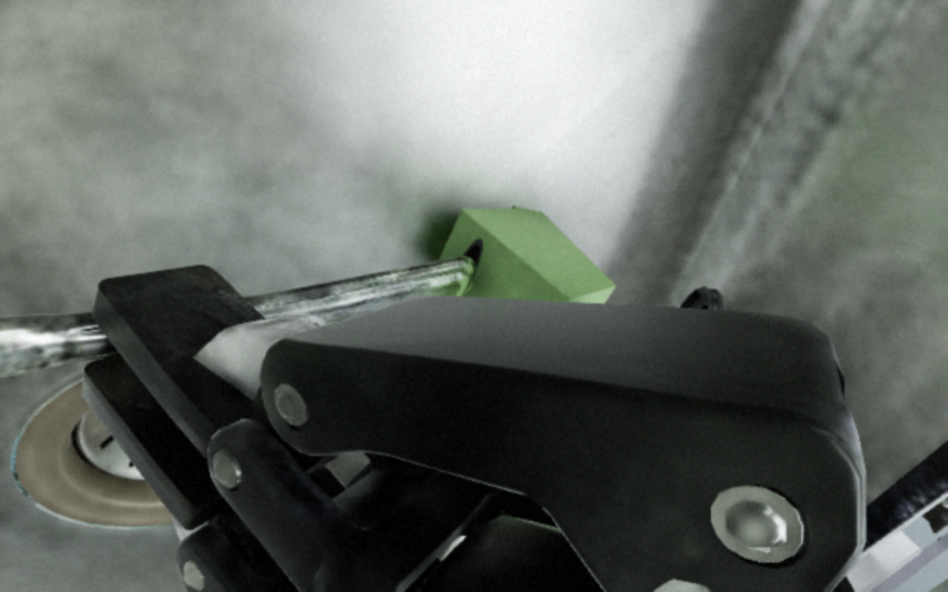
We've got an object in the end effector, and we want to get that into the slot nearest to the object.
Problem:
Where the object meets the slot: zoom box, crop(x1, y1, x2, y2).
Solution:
crop(310, 120, 600, 410)
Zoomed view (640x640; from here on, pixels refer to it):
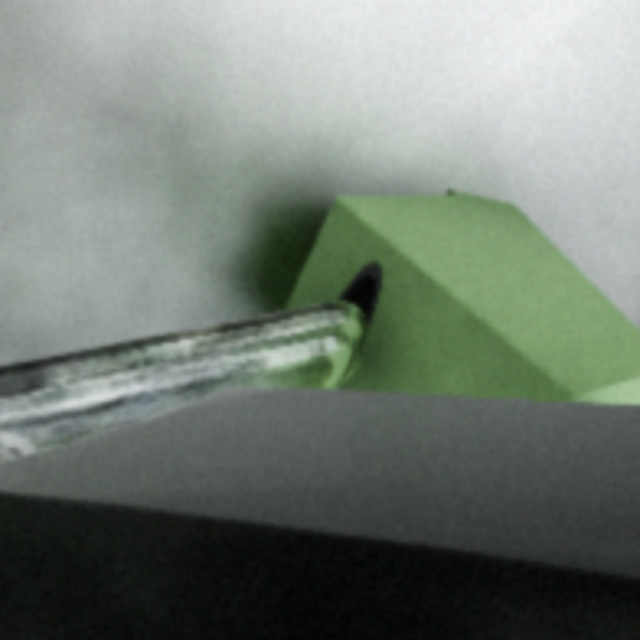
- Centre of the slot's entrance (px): (342, 335)
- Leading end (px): (356, 357)
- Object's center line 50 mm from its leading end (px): (98, 396)
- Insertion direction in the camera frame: [0.63, -0.14, 0.76]
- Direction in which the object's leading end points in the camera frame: [0.63, -0.12, 0.77]
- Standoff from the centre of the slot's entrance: 2.3 mm
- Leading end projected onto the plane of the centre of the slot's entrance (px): (365, 356)

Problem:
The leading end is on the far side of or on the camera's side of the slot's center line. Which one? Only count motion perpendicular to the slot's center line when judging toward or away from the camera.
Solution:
Camera's side

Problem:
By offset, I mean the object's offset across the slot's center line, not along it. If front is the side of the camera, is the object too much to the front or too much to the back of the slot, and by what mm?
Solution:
Too much to the front, 4.1 mm.

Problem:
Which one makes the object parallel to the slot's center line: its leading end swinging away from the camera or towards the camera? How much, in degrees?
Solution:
Towards, 1°
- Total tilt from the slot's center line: 1°
